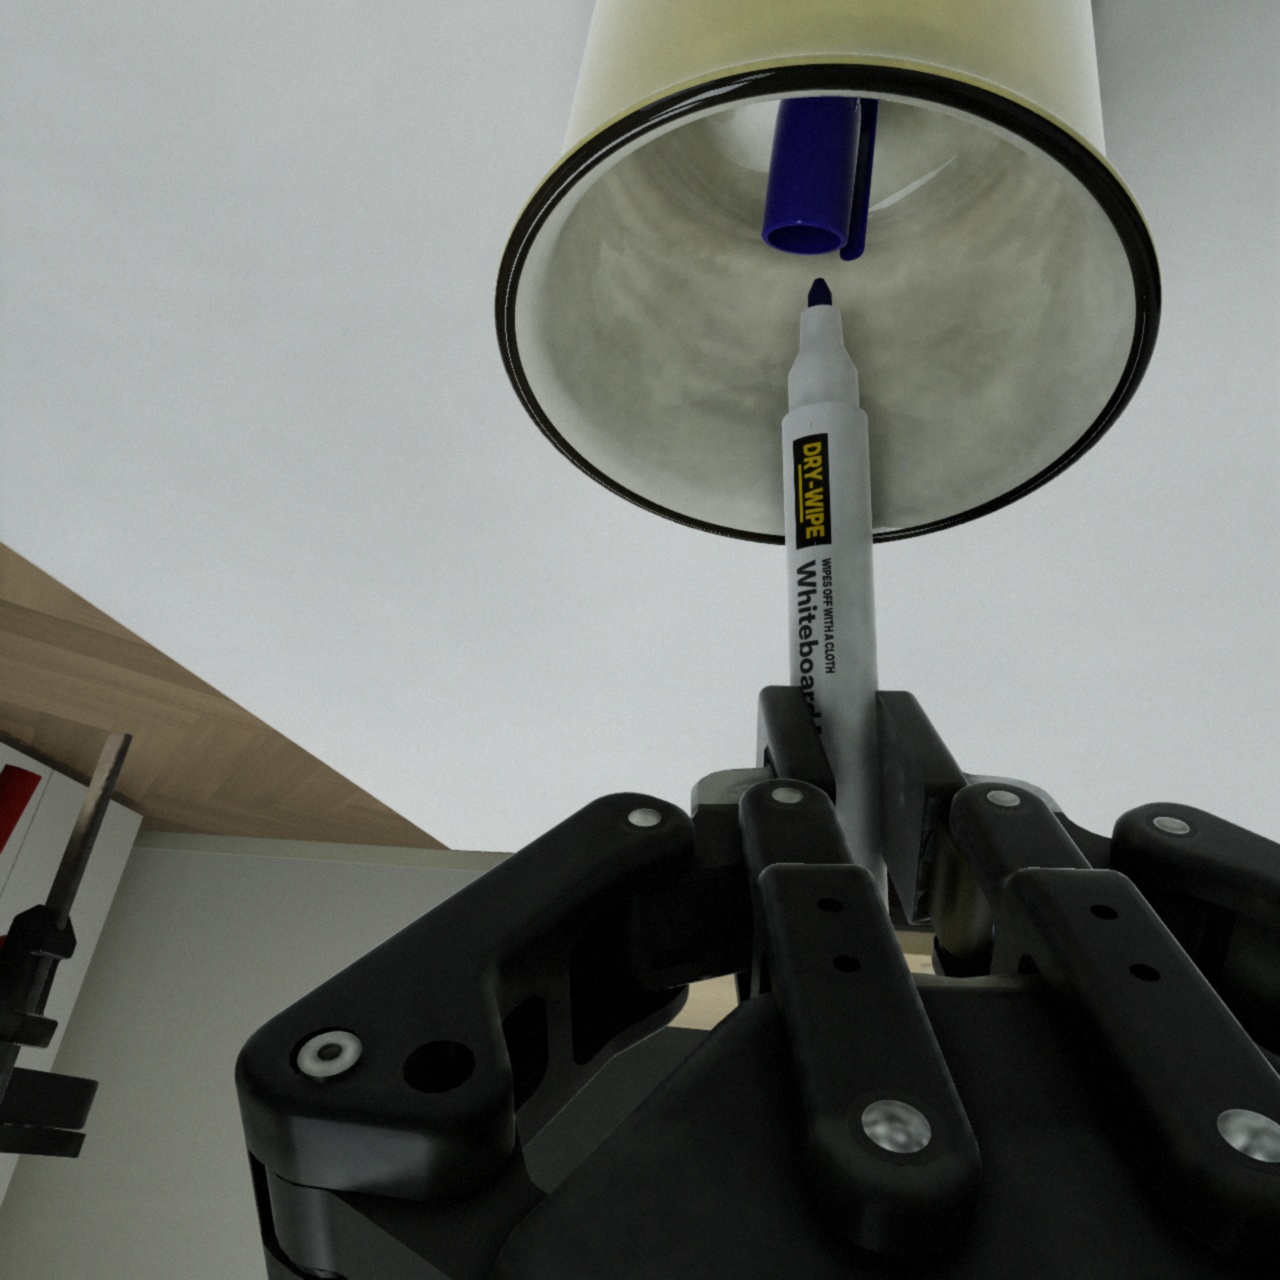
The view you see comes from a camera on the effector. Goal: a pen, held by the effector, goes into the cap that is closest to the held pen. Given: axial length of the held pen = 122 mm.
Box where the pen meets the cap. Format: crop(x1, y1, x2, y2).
crop(680, 140, 950, 410)
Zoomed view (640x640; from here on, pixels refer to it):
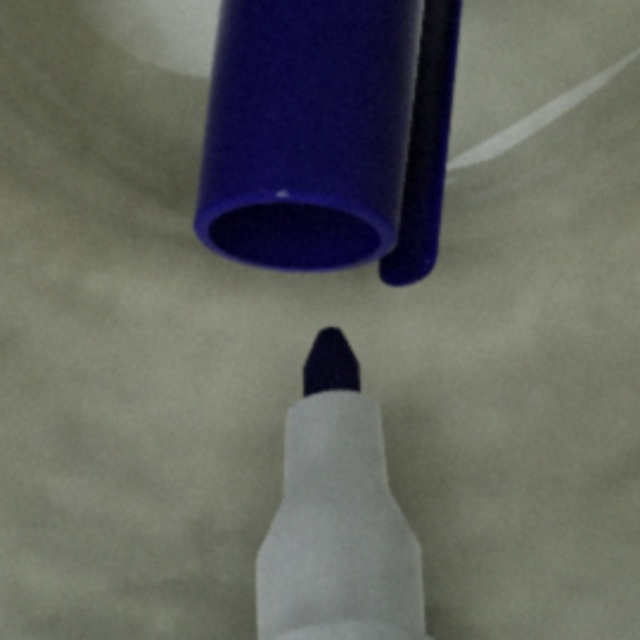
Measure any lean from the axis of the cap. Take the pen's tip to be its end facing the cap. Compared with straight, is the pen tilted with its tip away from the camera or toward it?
It's tilted with its tip away from the camera.
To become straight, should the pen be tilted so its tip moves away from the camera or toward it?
It should be tilted so its tip moves toward the camera.
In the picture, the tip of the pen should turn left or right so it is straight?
right
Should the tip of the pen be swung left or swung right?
It should be swung right.
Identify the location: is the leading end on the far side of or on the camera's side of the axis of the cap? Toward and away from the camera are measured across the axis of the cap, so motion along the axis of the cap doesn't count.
far side
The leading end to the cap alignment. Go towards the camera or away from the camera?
towards
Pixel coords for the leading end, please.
[329, 328]
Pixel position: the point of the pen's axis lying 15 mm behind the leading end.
[336, 503]
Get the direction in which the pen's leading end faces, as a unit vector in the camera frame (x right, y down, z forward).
[0.01, -0.98, 0.22]
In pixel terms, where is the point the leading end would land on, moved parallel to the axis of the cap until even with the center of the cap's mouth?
[337, 261]
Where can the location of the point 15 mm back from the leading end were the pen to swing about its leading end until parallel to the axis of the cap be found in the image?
[306, 519]
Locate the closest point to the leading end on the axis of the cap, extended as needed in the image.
[285, 305]
